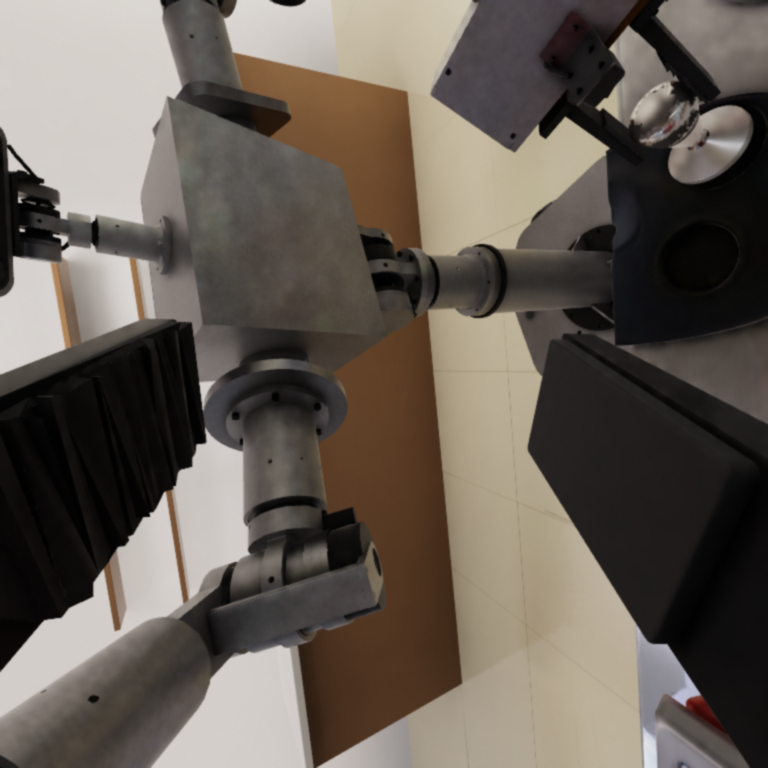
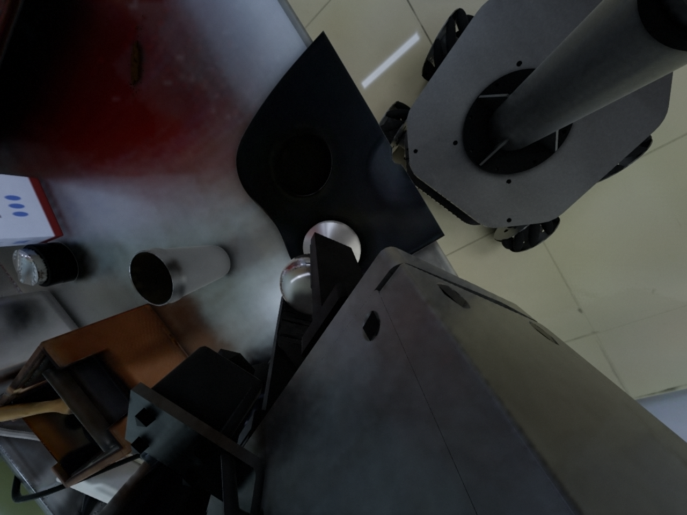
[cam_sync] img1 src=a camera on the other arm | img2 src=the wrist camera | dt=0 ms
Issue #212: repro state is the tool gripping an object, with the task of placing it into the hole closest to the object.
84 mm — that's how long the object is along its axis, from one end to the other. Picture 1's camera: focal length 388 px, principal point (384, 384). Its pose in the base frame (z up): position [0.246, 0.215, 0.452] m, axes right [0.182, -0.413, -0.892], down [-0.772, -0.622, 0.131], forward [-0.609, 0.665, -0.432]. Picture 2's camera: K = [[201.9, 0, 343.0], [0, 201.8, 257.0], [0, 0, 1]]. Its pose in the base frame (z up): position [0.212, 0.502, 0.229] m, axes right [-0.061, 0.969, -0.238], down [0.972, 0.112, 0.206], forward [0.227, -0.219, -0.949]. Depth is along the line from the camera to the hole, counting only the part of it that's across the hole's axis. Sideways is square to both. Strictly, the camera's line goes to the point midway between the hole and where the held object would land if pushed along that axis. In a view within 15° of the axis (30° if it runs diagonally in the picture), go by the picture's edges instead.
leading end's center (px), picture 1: (709, 147)
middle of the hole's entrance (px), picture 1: (715, 148)
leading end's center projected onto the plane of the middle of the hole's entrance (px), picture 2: (334, 247)
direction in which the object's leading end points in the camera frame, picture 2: [0.14, -0.37, 0.92]
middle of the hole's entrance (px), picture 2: (334, 247)
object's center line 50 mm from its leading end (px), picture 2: (320, 269)
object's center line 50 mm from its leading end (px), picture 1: (676, 126)
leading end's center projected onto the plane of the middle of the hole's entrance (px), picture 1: (714, 148)
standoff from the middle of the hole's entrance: 9.0 mm
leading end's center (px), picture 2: (332, 248)
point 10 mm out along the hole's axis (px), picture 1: (709, 146)

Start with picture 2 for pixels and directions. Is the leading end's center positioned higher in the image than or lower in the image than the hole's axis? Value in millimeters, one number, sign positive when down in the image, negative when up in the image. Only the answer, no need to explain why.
-0.3

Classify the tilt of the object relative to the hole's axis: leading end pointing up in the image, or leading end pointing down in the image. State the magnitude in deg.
up, 11.1 degrees

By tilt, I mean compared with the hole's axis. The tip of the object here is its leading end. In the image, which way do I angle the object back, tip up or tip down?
Tip down

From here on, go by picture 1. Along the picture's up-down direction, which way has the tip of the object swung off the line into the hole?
Downward

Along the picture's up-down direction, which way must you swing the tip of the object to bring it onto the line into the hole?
Upward
